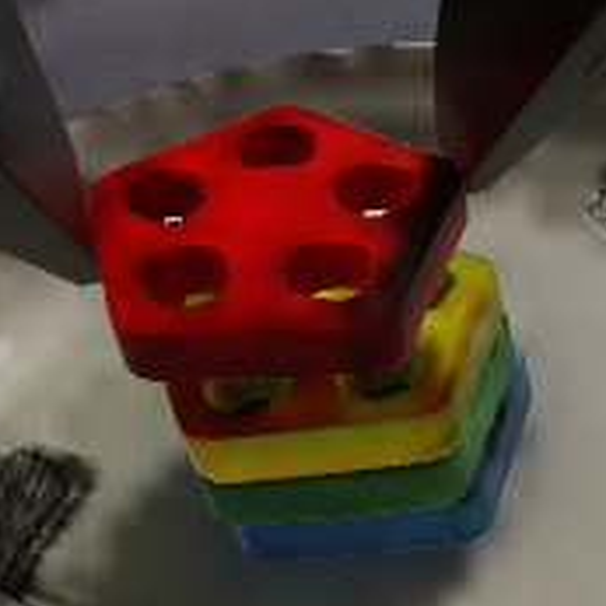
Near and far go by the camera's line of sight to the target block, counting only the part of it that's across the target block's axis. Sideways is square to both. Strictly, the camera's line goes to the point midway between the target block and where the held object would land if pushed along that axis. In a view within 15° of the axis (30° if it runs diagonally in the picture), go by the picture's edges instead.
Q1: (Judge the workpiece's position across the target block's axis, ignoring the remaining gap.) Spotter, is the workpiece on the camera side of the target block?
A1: Yes

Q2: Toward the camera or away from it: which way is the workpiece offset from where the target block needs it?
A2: Toward

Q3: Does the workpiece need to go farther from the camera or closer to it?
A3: Farther from the camera, by 2 mm.

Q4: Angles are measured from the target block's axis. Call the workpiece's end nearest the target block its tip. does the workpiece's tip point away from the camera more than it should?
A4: yes

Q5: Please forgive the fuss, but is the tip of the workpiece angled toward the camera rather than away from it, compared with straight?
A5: No

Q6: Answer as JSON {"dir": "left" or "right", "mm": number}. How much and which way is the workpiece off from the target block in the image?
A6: {"dir": "left", "mm": 3}

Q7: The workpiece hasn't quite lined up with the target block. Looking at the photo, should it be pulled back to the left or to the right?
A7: It should be pulled back to the right.

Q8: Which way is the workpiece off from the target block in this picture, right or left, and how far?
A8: Left, 3 mm

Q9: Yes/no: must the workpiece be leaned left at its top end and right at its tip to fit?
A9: yes
